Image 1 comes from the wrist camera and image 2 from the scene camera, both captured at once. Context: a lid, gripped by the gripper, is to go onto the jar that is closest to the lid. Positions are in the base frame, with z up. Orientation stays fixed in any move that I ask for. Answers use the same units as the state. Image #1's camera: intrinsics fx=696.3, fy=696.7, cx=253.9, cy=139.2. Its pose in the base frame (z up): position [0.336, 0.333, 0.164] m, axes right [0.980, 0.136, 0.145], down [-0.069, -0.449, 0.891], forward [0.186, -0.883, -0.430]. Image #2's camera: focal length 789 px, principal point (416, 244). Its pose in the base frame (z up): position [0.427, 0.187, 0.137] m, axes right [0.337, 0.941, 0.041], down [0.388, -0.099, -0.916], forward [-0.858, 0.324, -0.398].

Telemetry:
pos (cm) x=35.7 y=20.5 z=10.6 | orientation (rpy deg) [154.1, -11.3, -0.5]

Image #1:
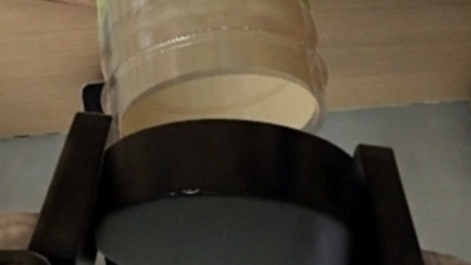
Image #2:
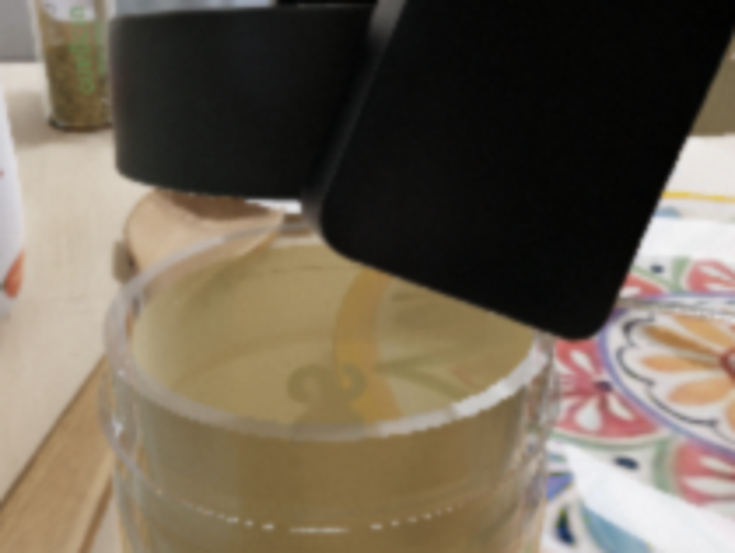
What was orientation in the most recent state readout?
[154.1, -11.3, -0.5]
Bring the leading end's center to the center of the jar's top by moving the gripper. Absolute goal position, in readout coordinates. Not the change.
x=35.7 y=20.0 z=9.1
